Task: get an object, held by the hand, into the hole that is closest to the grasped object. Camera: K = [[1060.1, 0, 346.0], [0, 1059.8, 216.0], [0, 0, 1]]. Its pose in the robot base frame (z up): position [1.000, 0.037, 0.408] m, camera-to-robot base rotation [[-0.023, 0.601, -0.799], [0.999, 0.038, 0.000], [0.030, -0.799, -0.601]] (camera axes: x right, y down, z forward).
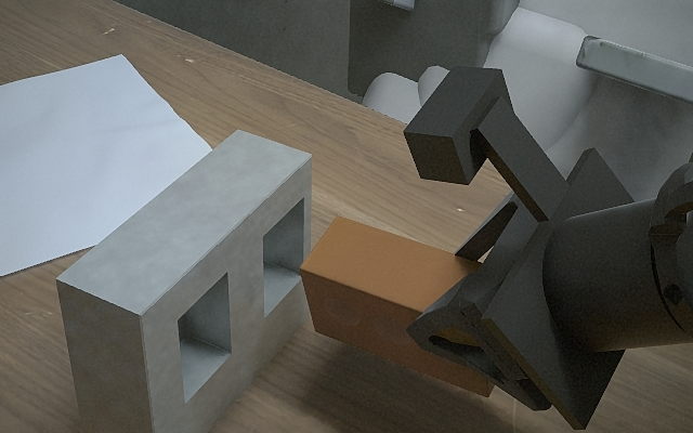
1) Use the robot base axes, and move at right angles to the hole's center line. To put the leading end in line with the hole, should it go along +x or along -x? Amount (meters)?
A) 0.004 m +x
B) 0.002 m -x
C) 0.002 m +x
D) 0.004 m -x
A
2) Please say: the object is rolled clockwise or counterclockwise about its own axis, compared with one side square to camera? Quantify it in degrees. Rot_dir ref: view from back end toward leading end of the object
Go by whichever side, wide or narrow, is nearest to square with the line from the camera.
33.1° clockwise
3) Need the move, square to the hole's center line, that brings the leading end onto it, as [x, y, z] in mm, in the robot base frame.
[3.7, -1.9, 4.3]
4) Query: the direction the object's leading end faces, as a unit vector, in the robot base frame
[-0.48, -0.88, -0.05]
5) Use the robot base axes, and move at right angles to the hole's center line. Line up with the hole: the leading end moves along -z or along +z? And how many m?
0.004 m +z
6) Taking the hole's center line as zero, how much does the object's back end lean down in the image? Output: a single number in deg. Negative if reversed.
-1.5
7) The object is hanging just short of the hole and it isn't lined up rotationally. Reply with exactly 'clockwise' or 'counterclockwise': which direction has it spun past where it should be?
counterclockwise
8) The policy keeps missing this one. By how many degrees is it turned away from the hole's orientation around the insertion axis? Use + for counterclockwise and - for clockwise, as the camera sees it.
13.6°
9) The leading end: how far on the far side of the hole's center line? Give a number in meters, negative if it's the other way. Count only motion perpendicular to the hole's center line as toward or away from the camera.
0.006
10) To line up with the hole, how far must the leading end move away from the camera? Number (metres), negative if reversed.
-0.006
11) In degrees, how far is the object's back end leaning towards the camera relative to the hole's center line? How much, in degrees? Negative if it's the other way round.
2.6
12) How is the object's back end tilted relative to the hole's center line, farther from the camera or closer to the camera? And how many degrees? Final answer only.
2.6° closer
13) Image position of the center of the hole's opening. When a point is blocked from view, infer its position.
(284, 257)
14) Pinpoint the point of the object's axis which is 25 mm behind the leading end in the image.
(367, 288)
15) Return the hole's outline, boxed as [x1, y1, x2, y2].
[262, 196, 304, 318]
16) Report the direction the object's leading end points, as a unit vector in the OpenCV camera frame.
[-0.87, -0.28, 0.41]
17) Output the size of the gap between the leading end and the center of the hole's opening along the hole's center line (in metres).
0.022
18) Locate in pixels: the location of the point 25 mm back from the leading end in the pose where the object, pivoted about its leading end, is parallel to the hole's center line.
(367, 290)
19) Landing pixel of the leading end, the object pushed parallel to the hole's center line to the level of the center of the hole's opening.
(288, 259)
